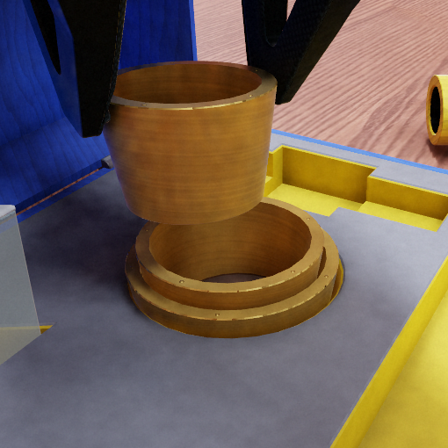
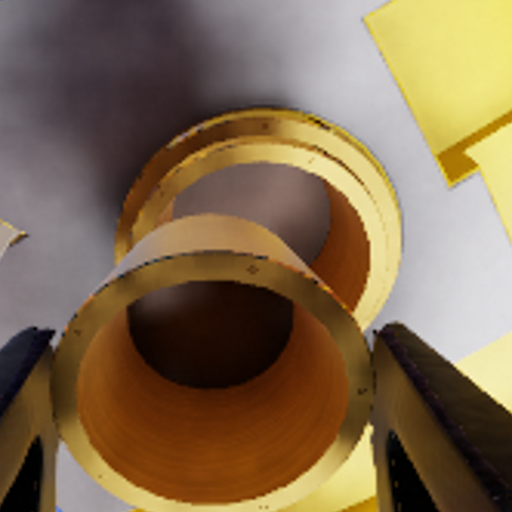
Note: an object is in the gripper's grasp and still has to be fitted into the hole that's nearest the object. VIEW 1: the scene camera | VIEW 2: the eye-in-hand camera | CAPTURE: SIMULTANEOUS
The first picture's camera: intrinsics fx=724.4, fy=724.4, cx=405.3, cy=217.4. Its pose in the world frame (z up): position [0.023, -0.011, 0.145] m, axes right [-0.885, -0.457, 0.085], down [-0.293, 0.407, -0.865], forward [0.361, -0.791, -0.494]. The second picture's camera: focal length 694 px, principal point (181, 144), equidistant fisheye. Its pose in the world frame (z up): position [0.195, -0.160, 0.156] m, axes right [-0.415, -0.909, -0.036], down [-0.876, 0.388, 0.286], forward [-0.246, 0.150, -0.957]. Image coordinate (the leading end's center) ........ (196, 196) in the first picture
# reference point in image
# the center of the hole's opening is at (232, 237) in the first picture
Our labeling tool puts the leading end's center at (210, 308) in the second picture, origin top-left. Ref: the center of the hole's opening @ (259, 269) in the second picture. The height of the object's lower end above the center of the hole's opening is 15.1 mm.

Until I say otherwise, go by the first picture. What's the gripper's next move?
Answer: Tilt the object's rear end 5° toward the camera, pivoting on its leading end. Shift the object 8.6 mm right and 3.7 mm away from the camera. Then slide it straight in.
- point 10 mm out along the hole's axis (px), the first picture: (230, 205)
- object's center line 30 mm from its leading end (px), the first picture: (185, 82)
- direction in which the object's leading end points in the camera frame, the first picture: [-0.04, 0.90, 0.43]
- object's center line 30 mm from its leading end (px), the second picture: (212, 403)
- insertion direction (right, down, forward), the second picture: [0.04, -0.29, 0.96]
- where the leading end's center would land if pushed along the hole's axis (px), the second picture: (210, 268)
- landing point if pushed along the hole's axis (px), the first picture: (200, 246)
